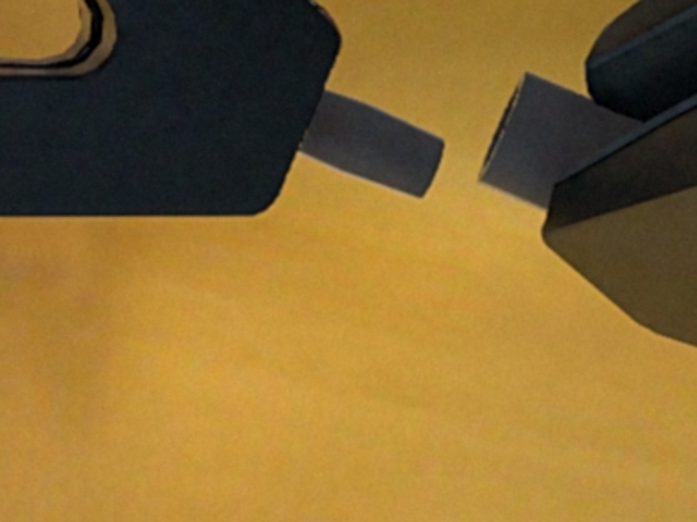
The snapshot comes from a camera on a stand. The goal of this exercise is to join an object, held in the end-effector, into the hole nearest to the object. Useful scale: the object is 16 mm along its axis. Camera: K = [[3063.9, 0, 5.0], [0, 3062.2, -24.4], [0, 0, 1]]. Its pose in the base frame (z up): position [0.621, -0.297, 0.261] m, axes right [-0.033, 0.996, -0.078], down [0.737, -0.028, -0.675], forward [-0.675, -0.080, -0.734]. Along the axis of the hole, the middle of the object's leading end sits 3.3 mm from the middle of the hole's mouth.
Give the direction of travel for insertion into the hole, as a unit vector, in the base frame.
[0.34, 0.90, -0.25]

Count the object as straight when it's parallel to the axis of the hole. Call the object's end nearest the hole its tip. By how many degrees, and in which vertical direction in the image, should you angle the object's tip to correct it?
2° down

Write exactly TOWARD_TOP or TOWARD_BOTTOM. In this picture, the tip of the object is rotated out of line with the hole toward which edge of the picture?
TOWARD_TOP

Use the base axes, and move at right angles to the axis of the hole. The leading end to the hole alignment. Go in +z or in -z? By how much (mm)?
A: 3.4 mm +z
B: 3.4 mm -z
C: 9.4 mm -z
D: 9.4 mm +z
A

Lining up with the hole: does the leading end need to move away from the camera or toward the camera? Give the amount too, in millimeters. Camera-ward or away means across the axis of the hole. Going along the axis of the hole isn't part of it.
Can't tell exactly from this view: probably between 8.0 mm toward and 3.0 mm away. I'd look again from closer, or from another side.

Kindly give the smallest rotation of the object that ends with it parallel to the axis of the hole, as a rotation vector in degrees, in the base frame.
[5, -4, -7]

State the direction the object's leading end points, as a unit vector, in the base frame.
[0.22, 0.91, -0.36]

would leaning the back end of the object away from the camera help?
yes

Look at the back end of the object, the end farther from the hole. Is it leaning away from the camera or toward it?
Toward it

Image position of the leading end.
[431, 169]

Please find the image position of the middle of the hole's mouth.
[501, 128]

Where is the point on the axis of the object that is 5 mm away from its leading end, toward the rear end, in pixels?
[365, 142]

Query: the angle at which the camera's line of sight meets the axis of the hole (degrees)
87°

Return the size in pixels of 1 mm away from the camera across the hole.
0.7

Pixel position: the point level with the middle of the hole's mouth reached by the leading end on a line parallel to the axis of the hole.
[474, 188]
